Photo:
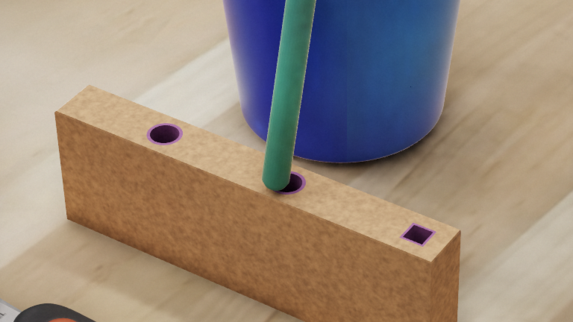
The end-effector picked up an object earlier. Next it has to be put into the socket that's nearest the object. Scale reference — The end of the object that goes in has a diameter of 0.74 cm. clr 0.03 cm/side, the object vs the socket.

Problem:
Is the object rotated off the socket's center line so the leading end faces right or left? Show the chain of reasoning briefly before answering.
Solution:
Leading end at x=274, y=184
50 mm back along its center line: x=297, y=22
If it were straight, that would be at x=269, y=26
The difference has a component of 28.0 px right
At about 4.04 px/mm, that's 28.0 / 4.04 = 6.9 mm
Its rear end leans asin(6.9 / 50) = 8° that way, so its leading end points left
Final answer: left

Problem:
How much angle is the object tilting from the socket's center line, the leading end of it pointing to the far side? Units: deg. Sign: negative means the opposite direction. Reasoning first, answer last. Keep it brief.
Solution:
If it were straight, the object would be seen about 51° from end-on
It's seen about 54° from end-on
Its rear end leans 54 - 51 = 3° to the far side, so its leading end points to the near side
Final answer: -3

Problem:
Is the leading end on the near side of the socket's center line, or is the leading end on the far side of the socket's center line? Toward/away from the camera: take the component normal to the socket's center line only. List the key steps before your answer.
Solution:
Leading end at x=274, y=184, socket at x=287, y=182
Gap along the axis ≈ 1.0 mm
Pushed straight in, it lands at x=274, y=187
Its miss has a component of 4.2 px to the near side
Scale that way ≈ 2.39 px/mm
Offset = 4.2 / 2.39 = 1.8 mm
Final answer: near side
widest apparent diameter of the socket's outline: 31 px
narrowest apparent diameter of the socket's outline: 19 px
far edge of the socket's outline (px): x=286, y=173
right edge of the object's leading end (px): x=288, y=185
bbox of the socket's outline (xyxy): [271, 173, 302, 192]
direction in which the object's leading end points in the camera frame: [-0.12, 0.81, 0.57]
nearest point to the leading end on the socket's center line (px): x=287, y=179
